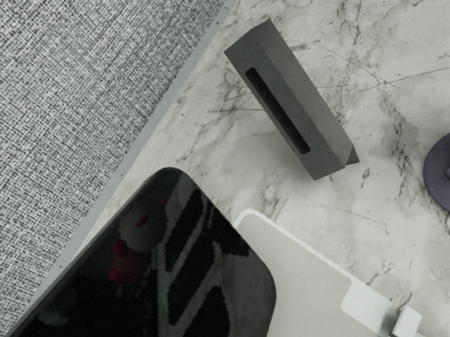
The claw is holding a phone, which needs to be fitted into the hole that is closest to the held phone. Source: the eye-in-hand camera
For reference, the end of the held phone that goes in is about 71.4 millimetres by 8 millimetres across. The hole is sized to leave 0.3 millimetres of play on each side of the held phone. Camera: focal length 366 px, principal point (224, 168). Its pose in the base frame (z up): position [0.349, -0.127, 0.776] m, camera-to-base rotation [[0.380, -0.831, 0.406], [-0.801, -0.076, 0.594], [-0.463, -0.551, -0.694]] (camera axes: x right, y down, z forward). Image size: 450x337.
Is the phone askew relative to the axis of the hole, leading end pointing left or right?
Left

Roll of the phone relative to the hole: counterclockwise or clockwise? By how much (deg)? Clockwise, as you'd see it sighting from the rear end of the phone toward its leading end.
Clockwise, 1°

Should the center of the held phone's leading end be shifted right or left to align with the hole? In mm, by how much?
Left, 18 mm

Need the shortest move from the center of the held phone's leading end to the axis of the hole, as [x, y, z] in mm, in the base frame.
[-3.5, 18.6, -0.2]

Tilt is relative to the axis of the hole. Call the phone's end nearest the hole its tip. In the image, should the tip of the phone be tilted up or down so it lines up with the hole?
down

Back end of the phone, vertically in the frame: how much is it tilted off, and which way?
2°, down

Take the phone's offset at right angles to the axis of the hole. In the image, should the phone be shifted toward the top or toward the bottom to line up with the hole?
Toward the bottom

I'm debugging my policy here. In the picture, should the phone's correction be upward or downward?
Downward

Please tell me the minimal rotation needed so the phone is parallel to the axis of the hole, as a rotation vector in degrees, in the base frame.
[-2, 3, -3]
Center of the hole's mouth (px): (278, 112)
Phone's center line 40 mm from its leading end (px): (181, 307)
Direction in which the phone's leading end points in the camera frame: [0.34, -0.53, 0.77]
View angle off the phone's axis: 47°
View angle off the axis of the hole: 28°
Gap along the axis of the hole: 130 mm
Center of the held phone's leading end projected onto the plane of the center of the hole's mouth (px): (304, 107)
